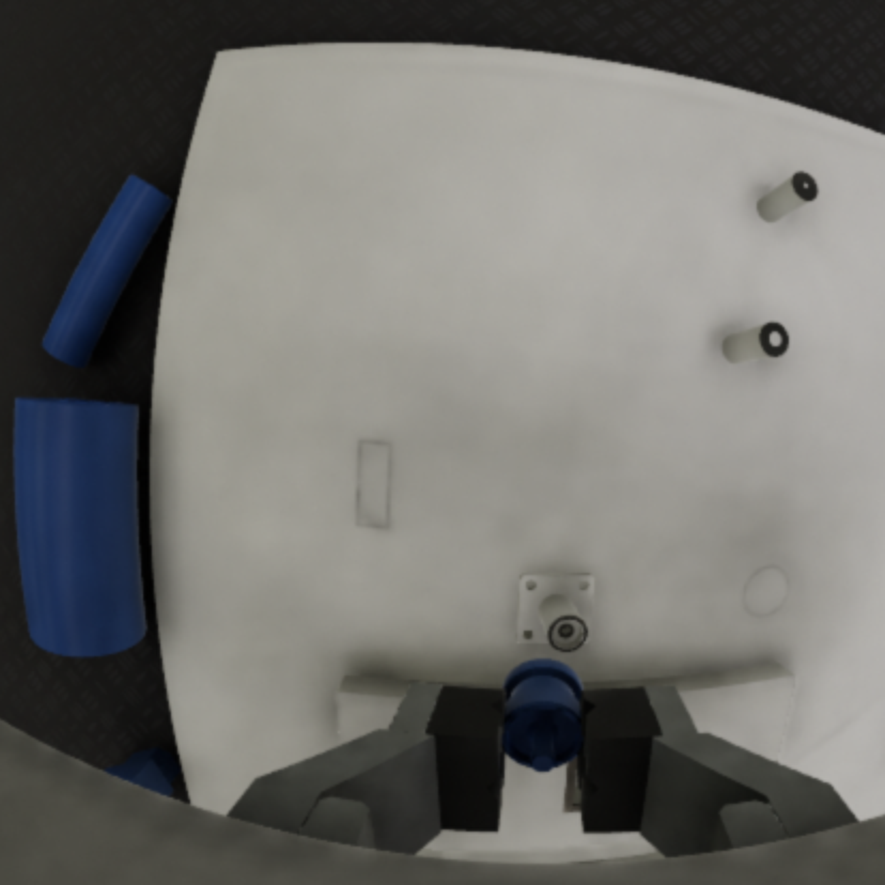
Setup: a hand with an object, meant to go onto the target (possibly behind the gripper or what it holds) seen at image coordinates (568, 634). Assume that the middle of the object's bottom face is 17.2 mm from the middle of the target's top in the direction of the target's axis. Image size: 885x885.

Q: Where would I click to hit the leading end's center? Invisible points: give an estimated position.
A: [542, 692]
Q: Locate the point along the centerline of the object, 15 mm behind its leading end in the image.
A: [542, 737]
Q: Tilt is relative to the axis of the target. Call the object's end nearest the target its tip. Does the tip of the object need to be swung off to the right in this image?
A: No.
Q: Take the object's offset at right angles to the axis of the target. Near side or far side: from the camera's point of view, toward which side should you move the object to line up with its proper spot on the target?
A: Near side
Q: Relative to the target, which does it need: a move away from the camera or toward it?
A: toward
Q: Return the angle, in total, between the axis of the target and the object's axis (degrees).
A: 8
